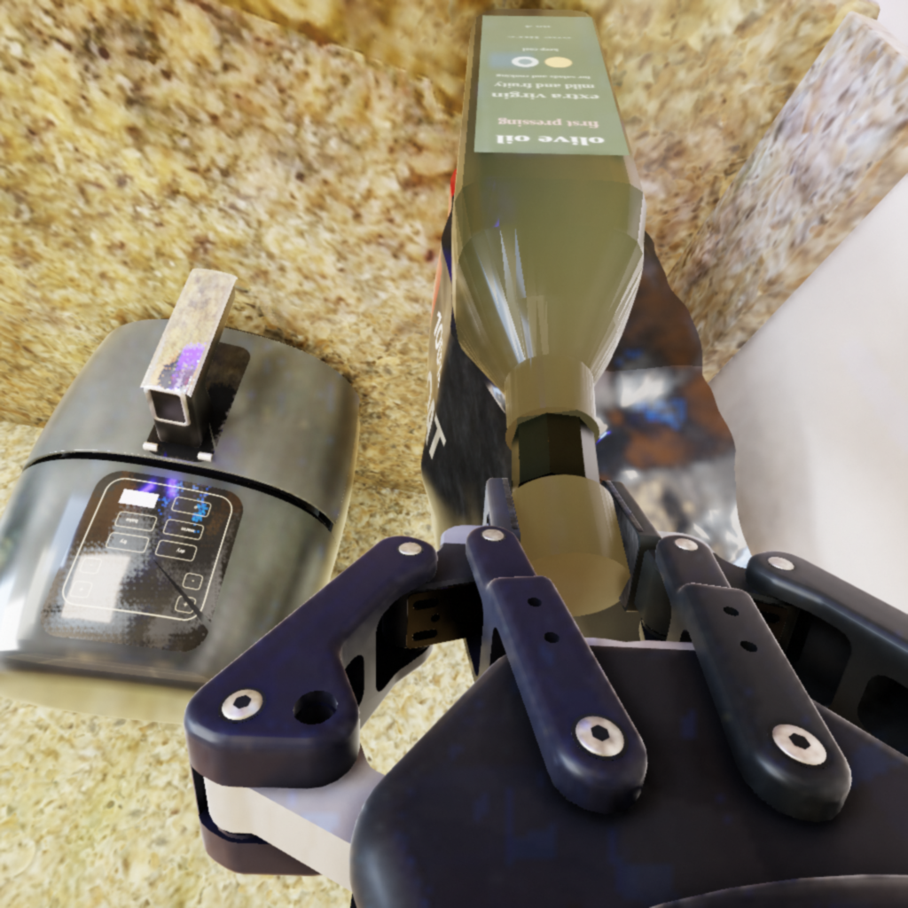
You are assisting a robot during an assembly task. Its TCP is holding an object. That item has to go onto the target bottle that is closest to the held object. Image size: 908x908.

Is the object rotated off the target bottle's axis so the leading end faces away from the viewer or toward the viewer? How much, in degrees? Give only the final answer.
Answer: 9° away
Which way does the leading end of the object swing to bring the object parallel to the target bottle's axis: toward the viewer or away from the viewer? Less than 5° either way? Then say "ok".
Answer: Toward
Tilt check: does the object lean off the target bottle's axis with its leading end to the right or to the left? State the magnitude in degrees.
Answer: 3° left
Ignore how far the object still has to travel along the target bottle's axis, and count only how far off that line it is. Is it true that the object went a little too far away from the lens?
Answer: No
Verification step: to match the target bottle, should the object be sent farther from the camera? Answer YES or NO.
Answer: YES
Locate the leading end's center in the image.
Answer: [557, 510]
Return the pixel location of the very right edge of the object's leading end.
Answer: [613, 505]
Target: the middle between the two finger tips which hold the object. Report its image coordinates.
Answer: [550, 506]
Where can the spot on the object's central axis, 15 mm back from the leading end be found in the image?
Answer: [563, 553]
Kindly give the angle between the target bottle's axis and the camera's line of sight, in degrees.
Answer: 59
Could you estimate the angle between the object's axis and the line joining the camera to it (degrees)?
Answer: 52
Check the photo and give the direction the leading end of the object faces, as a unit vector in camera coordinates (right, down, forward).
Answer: [0.03, -0.72, 0.70]
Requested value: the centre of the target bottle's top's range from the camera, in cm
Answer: 16.7 cm
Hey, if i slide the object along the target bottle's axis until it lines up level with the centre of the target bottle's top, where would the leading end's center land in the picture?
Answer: [555, 490]
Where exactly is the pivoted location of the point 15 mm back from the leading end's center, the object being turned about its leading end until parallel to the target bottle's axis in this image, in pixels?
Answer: [560, 557]
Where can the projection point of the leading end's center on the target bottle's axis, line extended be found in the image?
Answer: [557, 515]
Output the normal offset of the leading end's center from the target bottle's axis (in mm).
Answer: 3.4
